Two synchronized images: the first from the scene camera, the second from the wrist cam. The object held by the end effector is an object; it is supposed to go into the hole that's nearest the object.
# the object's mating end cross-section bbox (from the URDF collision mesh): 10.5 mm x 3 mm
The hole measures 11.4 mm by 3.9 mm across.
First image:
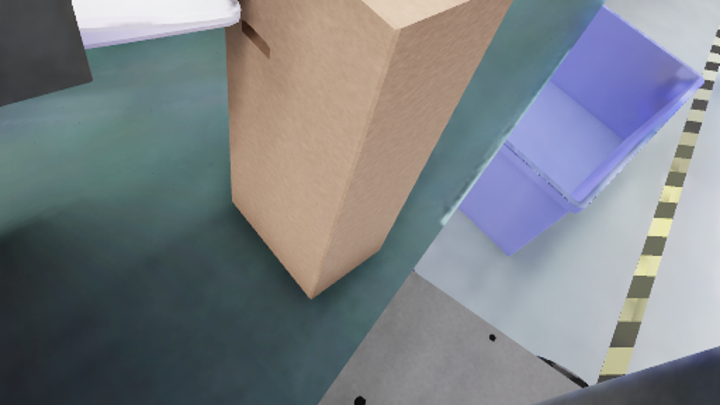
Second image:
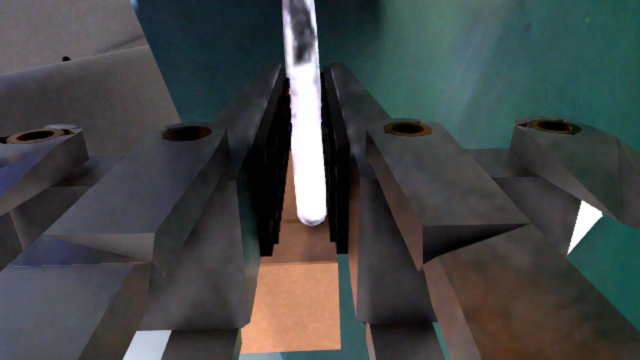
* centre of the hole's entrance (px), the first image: x=255, y=38
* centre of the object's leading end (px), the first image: x=235, y=5
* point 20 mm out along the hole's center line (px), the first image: x=176, y=65
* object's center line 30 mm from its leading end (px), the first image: x=97, y=18
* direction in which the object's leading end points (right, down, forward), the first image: [0.68, -0.36, 0.64]
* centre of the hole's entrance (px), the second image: x=298, y=221
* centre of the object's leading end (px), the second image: x=312, y=223
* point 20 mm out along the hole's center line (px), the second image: x=294, y=171
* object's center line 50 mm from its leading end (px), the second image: x=304, y=94
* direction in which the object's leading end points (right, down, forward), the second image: [0.04, 0.84, 0.54]
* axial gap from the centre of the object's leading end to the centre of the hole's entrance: 1.6 mm
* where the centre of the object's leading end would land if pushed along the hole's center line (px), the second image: x=312, y=227
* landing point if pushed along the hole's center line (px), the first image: x=242, y=3

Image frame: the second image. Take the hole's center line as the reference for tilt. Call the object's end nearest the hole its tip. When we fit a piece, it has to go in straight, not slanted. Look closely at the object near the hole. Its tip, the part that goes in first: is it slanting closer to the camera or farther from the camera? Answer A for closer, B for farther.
B

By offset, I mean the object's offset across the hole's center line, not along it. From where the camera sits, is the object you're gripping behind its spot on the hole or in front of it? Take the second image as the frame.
In front

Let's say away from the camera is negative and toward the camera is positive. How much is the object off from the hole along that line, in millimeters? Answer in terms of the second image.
+5.9 mm

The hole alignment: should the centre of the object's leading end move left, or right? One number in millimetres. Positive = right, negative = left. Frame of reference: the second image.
-5.2

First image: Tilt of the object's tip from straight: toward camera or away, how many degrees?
Away, 7°
